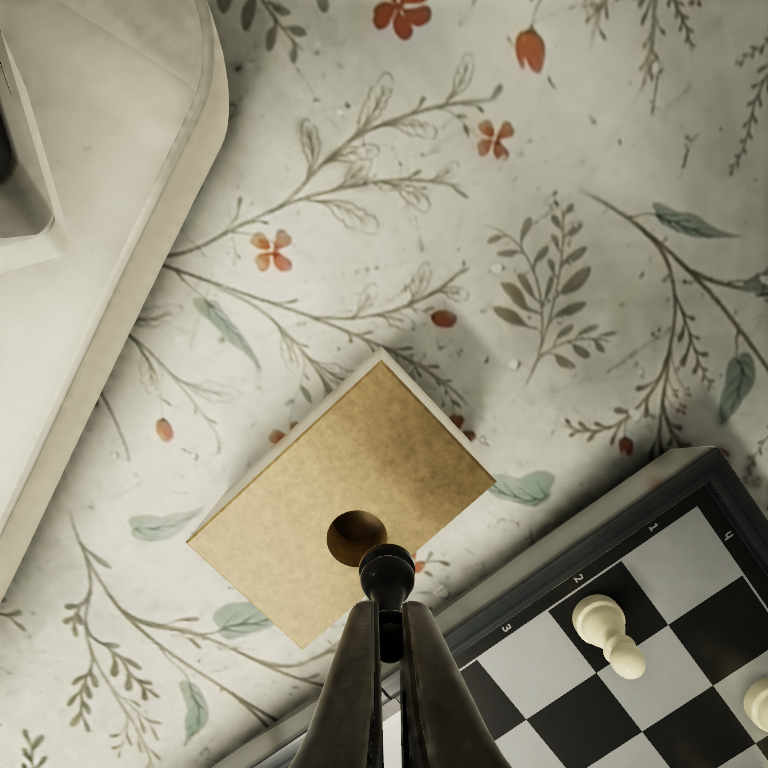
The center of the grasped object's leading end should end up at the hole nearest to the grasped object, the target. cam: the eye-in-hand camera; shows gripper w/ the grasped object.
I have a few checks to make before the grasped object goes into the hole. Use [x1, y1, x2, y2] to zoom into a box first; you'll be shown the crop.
[250, 410, 560, 720]
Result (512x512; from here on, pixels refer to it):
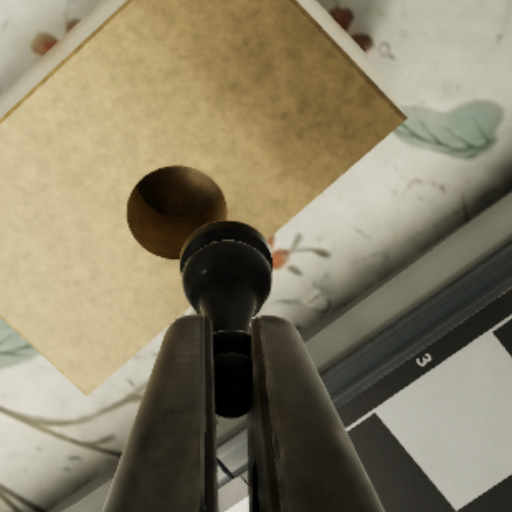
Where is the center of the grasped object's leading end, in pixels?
(226, 256)
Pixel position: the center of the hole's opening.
(176, 213)
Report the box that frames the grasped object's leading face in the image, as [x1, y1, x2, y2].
[180, 218, 271, 293]
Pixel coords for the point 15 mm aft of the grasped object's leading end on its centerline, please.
(229, 344)
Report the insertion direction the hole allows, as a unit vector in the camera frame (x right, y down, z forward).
[-0.01, -0.17, 0.99]
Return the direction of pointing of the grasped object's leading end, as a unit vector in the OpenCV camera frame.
[-0.02, -0.33, 0.94]
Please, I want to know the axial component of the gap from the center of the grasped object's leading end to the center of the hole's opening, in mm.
22.4
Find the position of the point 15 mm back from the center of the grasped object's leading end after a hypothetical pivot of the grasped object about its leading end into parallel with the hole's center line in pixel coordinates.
(228, 325)
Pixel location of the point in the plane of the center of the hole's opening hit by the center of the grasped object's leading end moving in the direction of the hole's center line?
(223, 182)
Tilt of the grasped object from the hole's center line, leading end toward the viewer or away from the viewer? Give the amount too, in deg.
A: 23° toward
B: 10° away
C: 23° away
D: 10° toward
D
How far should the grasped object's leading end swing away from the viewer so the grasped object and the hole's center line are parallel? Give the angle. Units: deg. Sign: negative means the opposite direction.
10
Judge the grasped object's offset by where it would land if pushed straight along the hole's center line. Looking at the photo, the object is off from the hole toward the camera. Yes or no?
Yes
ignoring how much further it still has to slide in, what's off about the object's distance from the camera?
it's too close
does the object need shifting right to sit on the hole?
no
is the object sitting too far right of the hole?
yes
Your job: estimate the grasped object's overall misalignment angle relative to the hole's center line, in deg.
10
